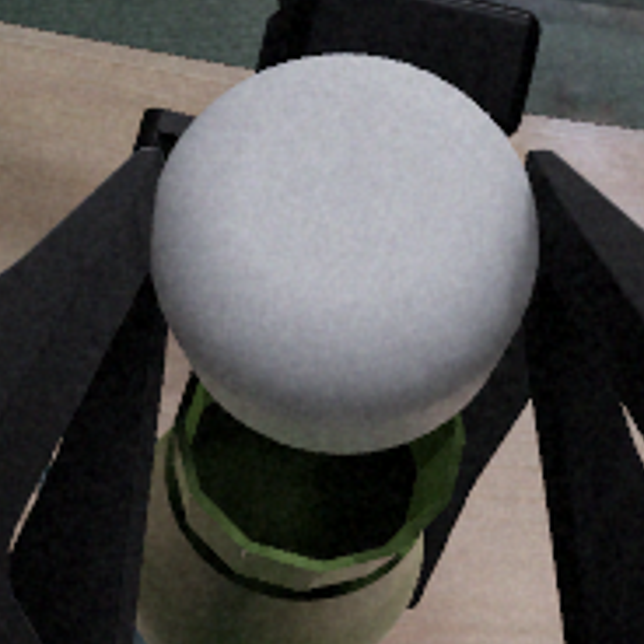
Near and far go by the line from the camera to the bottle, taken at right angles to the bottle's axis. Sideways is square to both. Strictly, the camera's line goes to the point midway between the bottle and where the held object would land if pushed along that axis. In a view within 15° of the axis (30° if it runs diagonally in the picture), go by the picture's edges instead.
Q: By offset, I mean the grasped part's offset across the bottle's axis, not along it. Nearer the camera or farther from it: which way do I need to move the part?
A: Nearer the camera.

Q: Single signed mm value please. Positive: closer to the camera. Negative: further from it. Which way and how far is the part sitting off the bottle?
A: -16.1

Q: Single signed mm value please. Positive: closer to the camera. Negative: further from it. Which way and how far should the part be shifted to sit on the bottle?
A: 16.1

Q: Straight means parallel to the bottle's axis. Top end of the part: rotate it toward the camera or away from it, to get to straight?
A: Away

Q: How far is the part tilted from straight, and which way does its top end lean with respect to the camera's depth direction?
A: 7 degrees, top end toward the camera

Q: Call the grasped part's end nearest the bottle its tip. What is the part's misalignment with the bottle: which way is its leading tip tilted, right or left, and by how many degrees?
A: Right, 5 degrees
